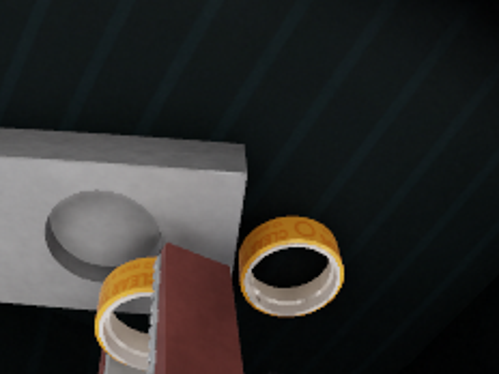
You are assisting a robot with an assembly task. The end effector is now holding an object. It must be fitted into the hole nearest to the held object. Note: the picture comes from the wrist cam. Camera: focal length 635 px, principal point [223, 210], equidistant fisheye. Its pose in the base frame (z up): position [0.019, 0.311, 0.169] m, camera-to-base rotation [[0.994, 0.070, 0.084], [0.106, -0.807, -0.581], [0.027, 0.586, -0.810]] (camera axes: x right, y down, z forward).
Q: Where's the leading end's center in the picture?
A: [158, 300]

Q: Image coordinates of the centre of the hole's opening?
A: [102, 239]

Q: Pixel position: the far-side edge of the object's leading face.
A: [151, 340]

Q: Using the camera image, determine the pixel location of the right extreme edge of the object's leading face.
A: [216, 307]

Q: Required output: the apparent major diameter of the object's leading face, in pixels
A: 118 px

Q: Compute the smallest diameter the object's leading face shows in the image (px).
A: 85 px

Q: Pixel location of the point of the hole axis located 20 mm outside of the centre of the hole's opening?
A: [93, 284]

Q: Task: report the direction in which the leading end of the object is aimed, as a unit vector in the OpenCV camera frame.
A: [-0.03, -0.58, 0.81]

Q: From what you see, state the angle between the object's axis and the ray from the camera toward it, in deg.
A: 44 deg

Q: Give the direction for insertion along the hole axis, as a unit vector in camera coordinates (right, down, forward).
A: [-0.03, -0.59, 0.81]

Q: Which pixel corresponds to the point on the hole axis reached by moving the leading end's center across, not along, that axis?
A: [95, 274]

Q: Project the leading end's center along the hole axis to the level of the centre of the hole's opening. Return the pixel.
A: [161, 264]

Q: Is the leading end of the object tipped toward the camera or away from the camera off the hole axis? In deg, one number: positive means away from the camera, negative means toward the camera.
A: 0

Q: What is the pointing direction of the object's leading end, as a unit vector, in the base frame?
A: [-0.01, 0.00, -1.00]

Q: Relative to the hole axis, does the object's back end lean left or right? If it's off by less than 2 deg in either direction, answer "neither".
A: neither

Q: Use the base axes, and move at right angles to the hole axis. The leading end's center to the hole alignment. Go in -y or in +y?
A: +y

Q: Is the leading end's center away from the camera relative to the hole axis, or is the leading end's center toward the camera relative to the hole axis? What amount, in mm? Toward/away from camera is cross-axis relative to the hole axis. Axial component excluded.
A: Away, 6.9 mm

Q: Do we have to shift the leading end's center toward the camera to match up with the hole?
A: Yes

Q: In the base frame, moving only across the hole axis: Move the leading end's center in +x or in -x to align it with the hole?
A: -x

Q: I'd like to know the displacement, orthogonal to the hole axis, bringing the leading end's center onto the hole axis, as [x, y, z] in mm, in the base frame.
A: [-18.2, 8.4, 0.0]

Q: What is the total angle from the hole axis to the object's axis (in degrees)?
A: 0 deg
